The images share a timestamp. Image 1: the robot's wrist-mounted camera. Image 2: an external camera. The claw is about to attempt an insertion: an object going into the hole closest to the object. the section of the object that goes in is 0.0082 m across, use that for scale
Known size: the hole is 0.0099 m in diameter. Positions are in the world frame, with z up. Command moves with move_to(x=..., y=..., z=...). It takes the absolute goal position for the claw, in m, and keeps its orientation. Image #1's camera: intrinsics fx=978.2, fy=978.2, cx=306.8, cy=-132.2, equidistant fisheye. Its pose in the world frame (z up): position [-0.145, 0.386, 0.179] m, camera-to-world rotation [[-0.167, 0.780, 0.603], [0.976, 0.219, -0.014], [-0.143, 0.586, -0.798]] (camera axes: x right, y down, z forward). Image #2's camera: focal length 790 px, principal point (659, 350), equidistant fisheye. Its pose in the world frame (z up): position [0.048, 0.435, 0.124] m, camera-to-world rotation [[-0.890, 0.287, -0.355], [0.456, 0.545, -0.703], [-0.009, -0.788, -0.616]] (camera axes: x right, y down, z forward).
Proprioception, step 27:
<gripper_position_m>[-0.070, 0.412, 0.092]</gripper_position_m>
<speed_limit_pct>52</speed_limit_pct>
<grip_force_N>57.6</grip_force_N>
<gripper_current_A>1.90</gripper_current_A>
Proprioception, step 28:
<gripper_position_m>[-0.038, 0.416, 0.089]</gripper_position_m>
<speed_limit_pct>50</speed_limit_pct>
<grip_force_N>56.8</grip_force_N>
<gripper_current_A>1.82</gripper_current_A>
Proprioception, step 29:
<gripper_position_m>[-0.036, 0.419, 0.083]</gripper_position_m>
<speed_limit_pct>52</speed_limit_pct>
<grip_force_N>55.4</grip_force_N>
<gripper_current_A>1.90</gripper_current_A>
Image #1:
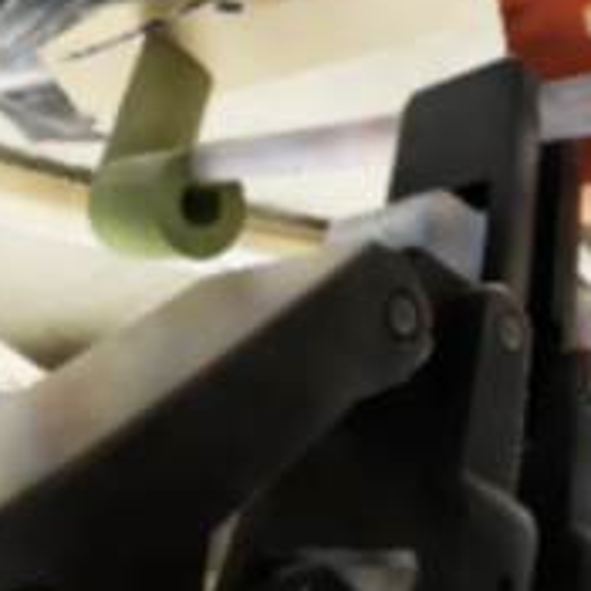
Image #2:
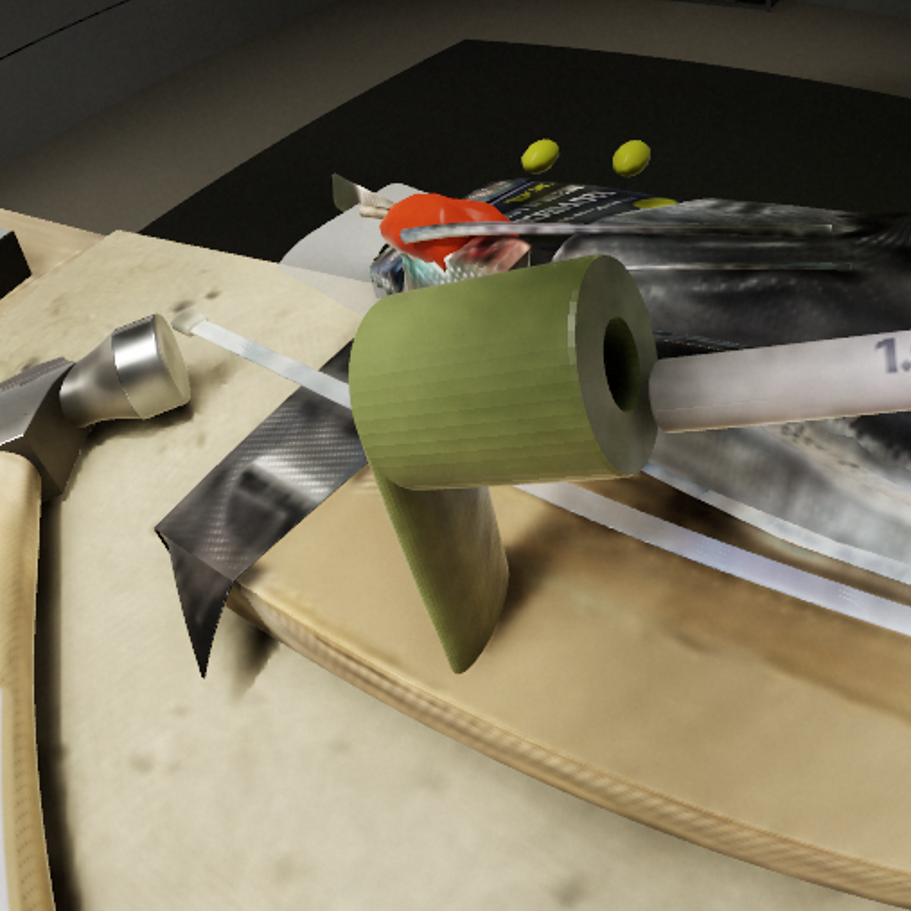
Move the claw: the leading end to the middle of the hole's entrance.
move_to(x=-0.031, y=0.420, z=0.090)
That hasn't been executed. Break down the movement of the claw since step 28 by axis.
[0.002, 0.003, -0.006]
